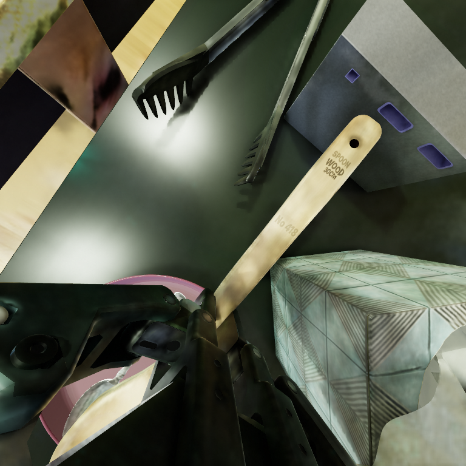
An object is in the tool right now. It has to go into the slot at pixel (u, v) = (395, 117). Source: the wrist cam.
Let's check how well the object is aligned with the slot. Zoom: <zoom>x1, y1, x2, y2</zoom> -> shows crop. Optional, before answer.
<zoom>246, 20, 466, 240</zoom>
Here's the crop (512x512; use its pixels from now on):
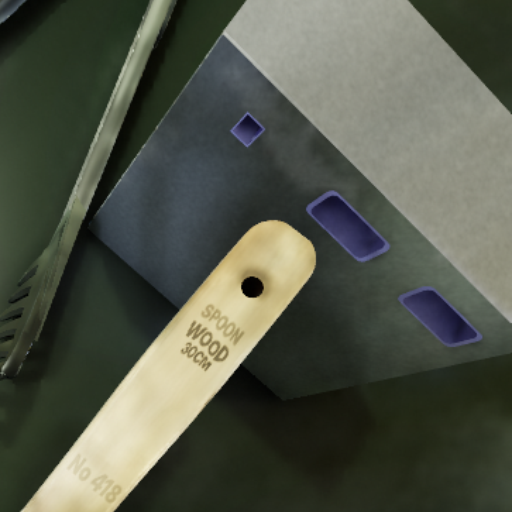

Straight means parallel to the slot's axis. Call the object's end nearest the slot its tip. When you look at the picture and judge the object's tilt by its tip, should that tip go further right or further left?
The tip should go further left.

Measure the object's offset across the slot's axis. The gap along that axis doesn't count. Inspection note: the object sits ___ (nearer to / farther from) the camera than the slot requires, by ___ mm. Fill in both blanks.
Nearer to, 12 mm

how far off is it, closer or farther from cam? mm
closer, 12 mm

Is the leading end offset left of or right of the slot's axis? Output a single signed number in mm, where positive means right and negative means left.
-11

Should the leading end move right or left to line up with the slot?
right

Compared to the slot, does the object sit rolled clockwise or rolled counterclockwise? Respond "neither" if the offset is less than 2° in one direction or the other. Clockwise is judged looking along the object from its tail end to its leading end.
counterclockwise

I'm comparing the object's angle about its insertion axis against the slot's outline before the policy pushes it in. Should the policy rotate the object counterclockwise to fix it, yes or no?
No.
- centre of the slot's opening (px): x=347, y=227
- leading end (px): x=291, y=237
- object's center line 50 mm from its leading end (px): x=181, y=370
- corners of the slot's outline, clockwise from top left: x=308, y=210, x=334, y=192, x=388, y=245, x=358, y=259
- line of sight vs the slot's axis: 44°
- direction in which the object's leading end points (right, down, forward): [0.64, -0.77, 0.04]
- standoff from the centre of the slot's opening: 21 mm
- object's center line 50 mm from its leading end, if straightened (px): x=190, y=376
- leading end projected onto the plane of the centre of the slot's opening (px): x=332, y=179
